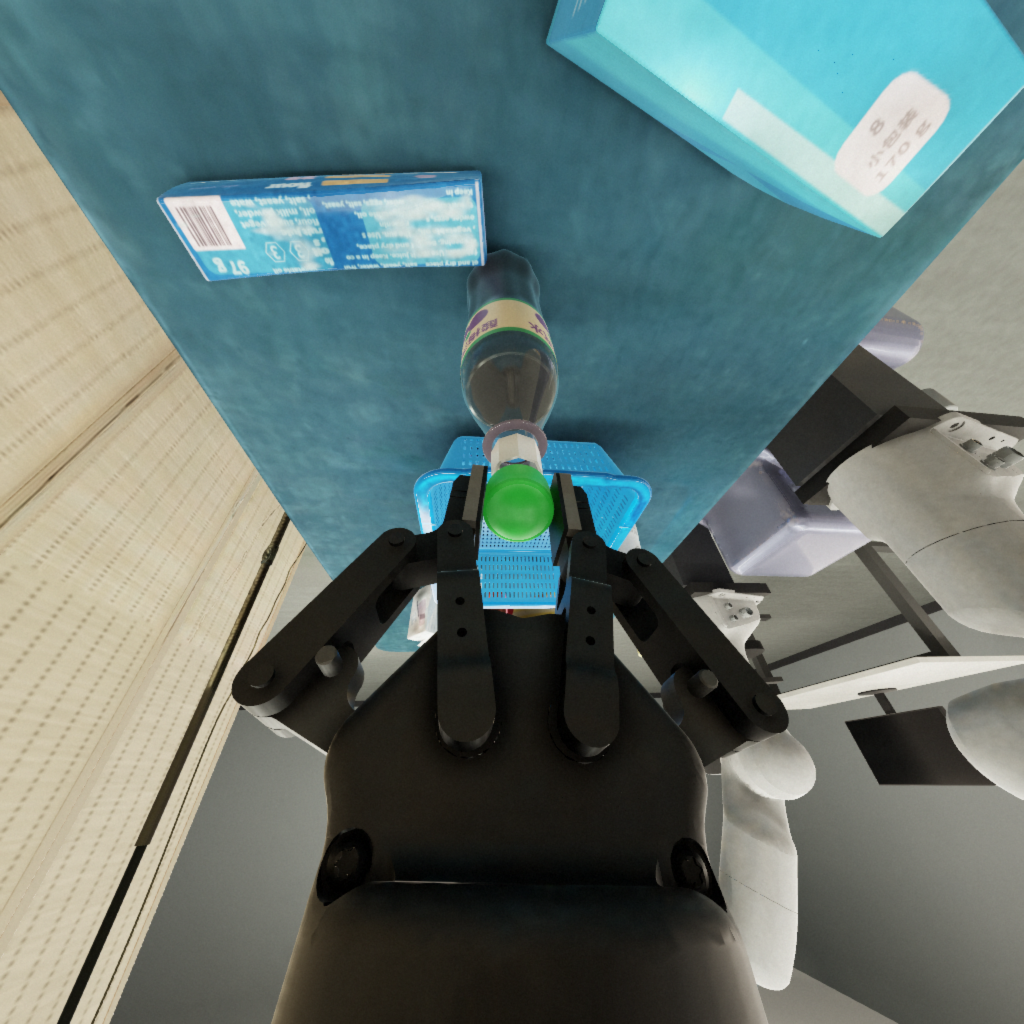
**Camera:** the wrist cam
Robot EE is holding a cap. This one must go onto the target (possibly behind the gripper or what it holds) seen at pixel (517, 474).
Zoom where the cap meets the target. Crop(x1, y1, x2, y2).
crop(460, 410, 590, 540)
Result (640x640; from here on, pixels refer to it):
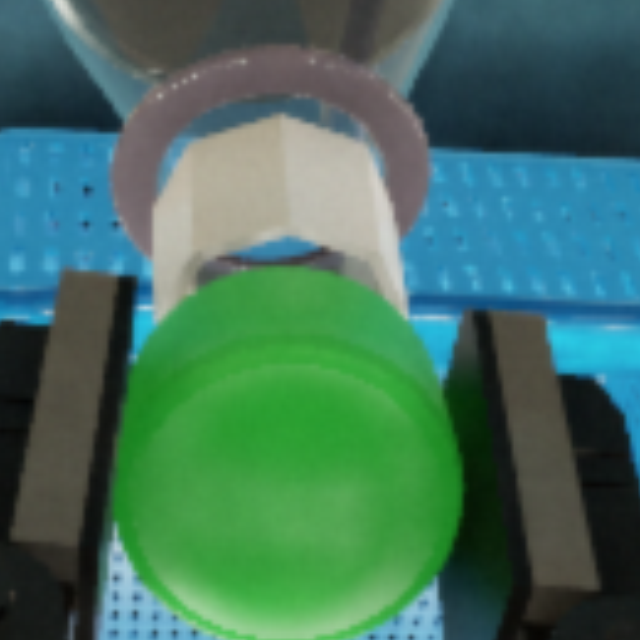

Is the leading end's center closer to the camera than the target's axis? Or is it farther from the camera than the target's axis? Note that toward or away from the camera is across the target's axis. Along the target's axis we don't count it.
Farther

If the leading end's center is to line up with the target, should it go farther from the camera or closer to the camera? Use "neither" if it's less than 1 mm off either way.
Closer

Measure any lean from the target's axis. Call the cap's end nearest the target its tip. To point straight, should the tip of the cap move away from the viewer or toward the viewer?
toward

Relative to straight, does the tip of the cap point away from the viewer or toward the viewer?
away

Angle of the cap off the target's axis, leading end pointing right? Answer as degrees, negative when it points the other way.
0
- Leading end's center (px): x=283, y=418
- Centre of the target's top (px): x=281, y=319
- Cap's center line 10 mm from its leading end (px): x=285, y=463
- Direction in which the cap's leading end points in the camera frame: [-0.01, -0.45, 0.90]
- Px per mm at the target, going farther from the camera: 7.0
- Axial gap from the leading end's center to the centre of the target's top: 11.5 mm
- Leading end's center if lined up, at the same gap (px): x=288, y=406
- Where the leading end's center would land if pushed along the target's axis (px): x=276, y=331
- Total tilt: 26°
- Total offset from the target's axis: 1.8 mm
